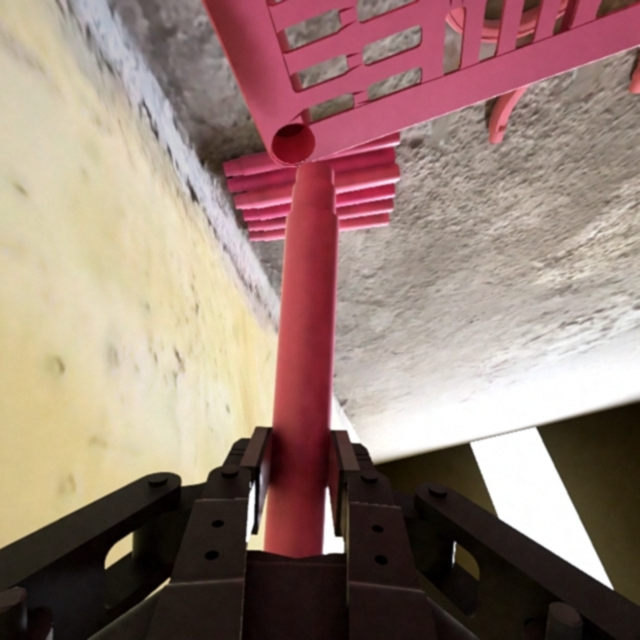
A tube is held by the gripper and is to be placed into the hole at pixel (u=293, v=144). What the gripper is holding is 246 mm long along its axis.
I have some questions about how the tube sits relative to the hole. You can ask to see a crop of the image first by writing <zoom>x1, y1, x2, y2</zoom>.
<zoom>190, 60, 450, 320</zoom>
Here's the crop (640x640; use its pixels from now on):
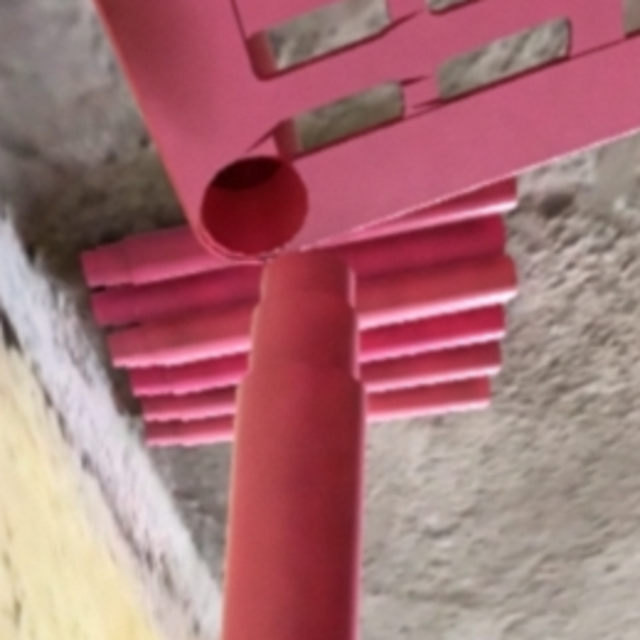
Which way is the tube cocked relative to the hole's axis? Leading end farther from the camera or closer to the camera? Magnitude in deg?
16° closer
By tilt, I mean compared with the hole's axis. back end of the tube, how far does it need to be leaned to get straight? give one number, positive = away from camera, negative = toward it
-16°
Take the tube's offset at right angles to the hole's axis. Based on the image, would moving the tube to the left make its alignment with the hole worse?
No
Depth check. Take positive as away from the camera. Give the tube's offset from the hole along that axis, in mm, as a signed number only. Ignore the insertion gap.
+7.3
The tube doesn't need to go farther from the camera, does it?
No, it doesn't.
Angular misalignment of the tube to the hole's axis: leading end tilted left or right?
Right
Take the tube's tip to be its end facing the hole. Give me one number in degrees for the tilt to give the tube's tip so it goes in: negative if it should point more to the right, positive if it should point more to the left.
+17°
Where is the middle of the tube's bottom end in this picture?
(308, 278)
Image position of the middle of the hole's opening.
(255, 207)
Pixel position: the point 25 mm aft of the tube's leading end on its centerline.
(302, 396)
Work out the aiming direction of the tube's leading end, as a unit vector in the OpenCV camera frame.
[0.05, -0.98, 0.20]
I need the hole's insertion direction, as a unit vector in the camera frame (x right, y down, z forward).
[-0.19, -0.85, 0.48]
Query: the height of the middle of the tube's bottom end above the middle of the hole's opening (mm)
14.9
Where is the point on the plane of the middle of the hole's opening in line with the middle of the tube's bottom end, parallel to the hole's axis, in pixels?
(295, 229)
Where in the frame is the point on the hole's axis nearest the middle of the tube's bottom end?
(267, 256)
